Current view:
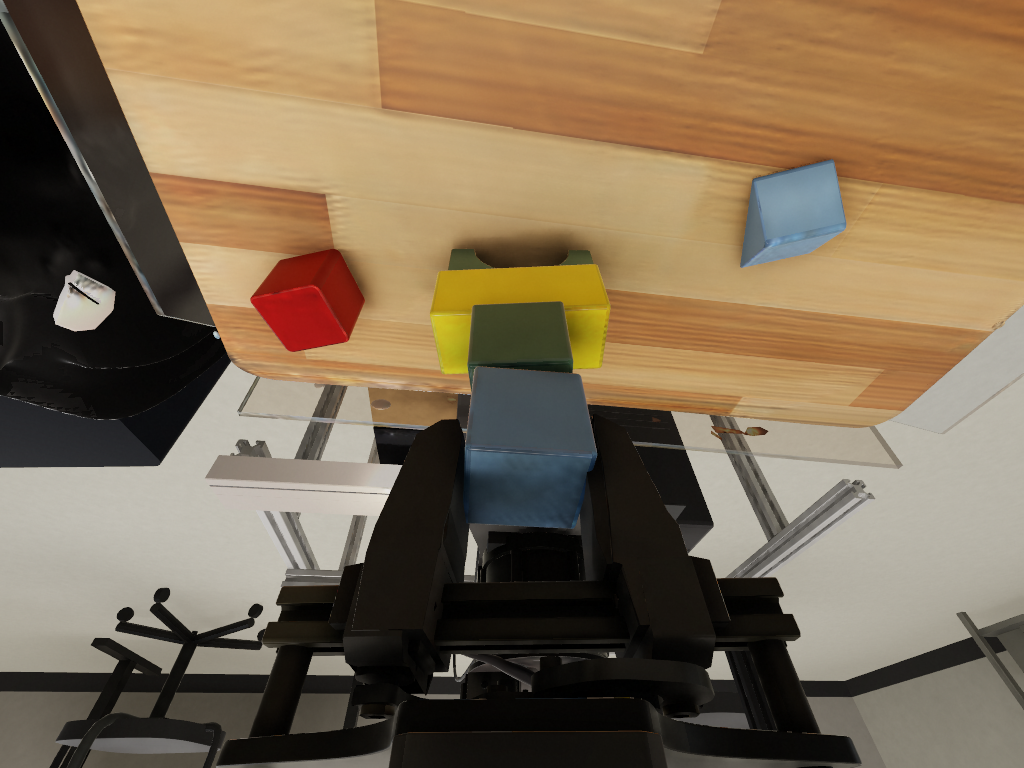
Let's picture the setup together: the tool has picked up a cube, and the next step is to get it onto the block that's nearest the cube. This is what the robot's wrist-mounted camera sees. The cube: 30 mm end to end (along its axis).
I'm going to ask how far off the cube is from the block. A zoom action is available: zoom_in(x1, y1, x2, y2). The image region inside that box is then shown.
zoom_in(390, 230, 660, 500)
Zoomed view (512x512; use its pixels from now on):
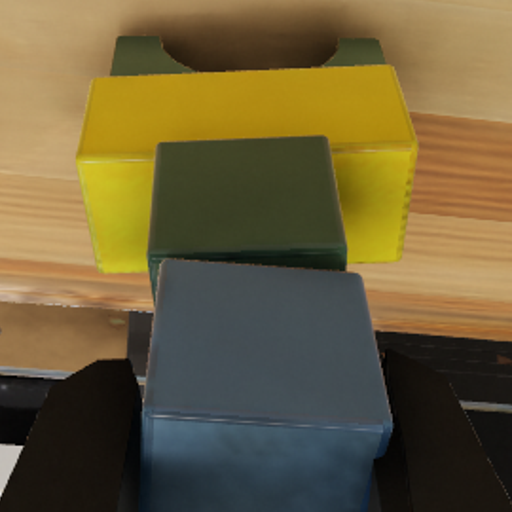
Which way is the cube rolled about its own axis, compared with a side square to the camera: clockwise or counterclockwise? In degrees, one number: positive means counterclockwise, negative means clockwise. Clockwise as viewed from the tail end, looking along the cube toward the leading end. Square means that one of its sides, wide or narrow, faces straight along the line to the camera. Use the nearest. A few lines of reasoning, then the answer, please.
Across its leading end, its midline runs from (156, 331) to (346, 344)
Square to the camera, that would run from (157, 339) to (347, 335)
So it's rolled about 7° clockwise
Answer: -7
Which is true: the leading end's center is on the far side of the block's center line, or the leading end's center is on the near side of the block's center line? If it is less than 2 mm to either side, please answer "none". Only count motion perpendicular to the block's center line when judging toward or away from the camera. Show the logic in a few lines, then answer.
Leading end at (252, 337), block at (249, 323)
Gap along the axis ≈ 2.6 mm
Pushed straight on, it lands at (251, 325)
Its miss has a component of 1.9 px to the far side
Scale that way ≈ 4.45 px/mm
Offset = 1.9 / 4.45 = 0.4 mm
Answer: none
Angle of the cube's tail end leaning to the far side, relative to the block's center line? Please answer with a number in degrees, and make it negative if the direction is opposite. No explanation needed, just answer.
-6
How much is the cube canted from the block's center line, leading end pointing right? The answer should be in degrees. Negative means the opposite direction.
+1
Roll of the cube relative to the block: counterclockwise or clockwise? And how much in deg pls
7° clockwise
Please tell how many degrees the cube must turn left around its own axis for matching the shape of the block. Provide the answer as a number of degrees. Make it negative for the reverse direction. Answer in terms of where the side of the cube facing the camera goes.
+7
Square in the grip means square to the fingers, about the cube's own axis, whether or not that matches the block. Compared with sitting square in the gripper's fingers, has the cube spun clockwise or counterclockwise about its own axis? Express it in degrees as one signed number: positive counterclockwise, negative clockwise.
-8
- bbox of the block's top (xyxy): [144, 247, 350, 387]
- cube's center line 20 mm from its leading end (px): (254, 437)
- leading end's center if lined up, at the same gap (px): (250, 335)
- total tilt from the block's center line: 6°
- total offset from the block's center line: 0.5 mm
